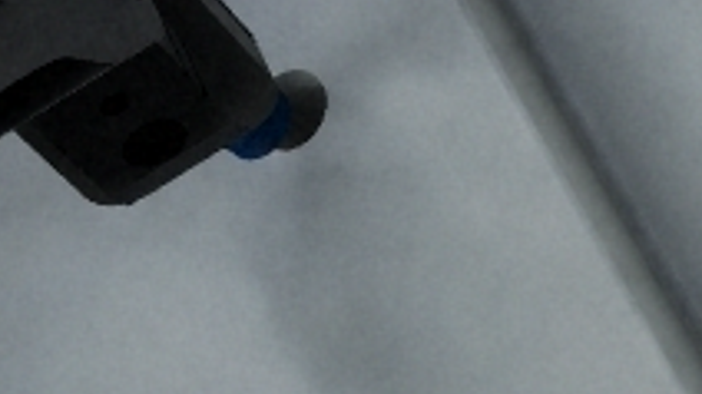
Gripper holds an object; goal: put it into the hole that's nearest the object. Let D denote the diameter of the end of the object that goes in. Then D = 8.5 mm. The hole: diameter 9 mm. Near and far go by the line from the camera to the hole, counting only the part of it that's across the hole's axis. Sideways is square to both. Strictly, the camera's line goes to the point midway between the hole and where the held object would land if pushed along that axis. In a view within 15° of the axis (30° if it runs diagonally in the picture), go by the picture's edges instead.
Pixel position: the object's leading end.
(259, 124)

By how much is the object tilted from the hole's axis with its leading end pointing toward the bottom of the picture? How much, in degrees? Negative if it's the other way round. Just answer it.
4

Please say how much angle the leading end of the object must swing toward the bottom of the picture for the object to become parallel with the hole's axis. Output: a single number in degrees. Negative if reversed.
-4

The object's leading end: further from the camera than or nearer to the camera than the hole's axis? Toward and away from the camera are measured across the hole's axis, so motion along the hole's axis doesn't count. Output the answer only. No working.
nearer

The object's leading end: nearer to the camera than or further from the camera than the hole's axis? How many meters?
nearer, 0.003 m

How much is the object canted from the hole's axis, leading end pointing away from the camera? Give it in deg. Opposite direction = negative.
-2

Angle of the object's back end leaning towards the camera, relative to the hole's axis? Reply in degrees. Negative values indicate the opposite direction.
-2

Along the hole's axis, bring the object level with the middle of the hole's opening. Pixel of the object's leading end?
(294, 144)

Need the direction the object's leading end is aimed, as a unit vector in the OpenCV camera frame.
[0.46, 0.38, 0.80]

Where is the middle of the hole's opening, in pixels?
(289, 109)

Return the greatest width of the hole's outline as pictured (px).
84 px

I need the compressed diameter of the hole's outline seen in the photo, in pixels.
66 px

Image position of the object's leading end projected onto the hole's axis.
(254, 88)

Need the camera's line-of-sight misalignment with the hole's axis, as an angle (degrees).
38°

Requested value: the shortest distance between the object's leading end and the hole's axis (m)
0.004 m
